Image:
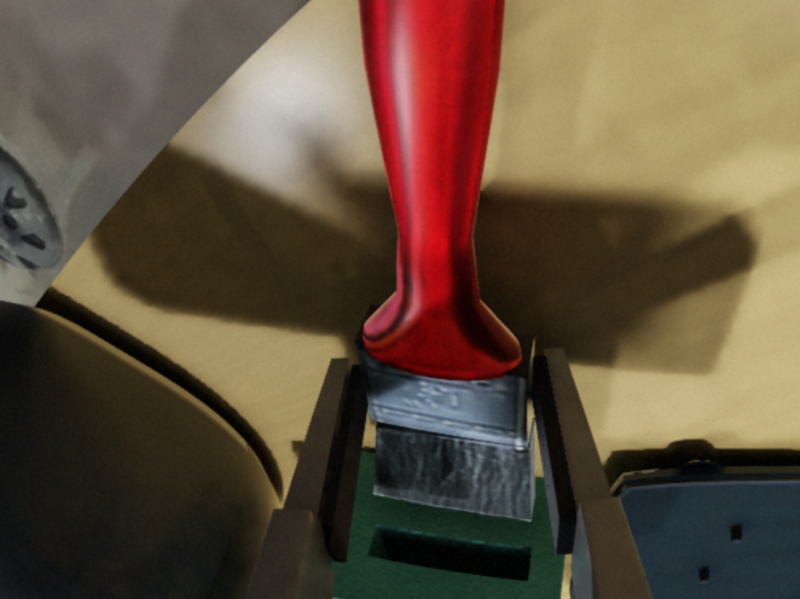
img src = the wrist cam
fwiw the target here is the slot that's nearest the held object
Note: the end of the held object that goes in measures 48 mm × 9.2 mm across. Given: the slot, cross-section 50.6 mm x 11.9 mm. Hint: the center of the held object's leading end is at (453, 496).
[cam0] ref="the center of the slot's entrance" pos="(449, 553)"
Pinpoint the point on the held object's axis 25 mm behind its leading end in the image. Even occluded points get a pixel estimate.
(450, 455)
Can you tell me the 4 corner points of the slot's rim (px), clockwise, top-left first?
(376, 523), (532, 547), (527, 581), (367, 556)
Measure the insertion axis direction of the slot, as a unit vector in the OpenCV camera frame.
[0.02, 0.76, 0.65]
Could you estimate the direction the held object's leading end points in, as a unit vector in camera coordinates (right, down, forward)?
[0.02, 0.76, 0.65]
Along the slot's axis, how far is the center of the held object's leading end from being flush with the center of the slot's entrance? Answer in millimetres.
18.1 mm
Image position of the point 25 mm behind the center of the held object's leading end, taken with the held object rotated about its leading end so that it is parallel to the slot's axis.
(450, 454)
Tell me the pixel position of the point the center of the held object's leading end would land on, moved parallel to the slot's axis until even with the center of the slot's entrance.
(455, 521)
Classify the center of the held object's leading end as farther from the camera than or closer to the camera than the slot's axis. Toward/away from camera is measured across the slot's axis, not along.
Farther
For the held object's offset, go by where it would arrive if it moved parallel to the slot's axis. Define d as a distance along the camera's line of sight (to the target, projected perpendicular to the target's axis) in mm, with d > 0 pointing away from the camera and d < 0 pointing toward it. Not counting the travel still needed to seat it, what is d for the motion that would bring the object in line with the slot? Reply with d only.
-11.4
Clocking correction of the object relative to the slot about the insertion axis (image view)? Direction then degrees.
CCW 1.5 deg
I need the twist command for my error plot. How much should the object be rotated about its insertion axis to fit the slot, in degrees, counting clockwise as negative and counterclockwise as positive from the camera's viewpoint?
1.5°
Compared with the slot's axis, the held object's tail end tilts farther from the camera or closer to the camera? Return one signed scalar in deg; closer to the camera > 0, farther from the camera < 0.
+0.5
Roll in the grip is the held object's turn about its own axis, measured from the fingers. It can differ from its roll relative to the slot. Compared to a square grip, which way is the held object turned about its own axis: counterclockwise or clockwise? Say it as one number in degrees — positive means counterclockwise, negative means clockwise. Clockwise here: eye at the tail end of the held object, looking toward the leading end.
-13.2
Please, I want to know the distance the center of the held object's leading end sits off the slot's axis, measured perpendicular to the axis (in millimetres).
11.7
